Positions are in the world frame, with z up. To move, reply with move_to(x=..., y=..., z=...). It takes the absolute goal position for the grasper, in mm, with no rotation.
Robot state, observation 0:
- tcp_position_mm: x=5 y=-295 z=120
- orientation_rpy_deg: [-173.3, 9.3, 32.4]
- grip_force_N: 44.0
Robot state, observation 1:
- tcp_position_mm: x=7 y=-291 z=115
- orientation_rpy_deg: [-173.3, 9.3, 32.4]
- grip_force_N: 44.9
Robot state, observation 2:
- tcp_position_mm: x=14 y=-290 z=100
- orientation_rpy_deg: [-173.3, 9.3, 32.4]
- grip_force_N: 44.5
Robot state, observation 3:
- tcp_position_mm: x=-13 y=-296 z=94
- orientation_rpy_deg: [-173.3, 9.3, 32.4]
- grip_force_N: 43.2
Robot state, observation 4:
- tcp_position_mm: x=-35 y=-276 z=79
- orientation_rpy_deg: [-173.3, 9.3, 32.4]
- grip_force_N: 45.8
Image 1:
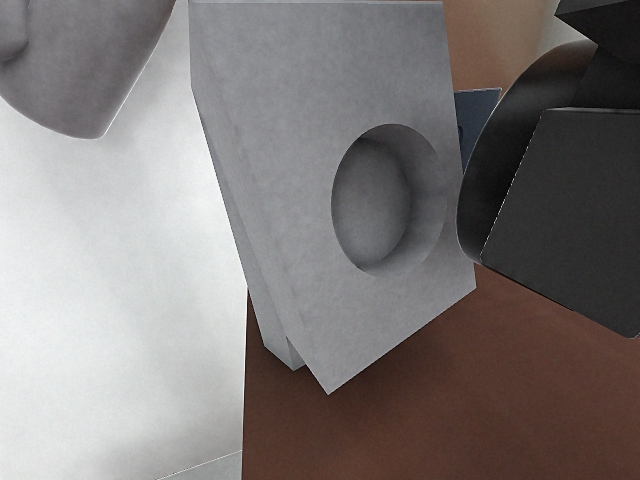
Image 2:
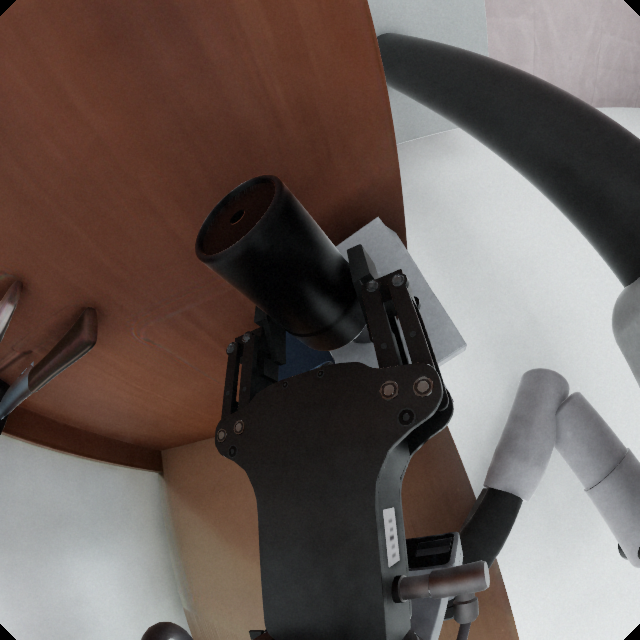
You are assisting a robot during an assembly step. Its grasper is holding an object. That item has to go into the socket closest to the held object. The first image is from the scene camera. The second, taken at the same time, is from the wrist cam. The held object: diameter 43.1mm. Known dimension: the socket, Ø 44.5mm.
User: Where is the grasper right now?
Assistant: x=-35 y=-276 z=79
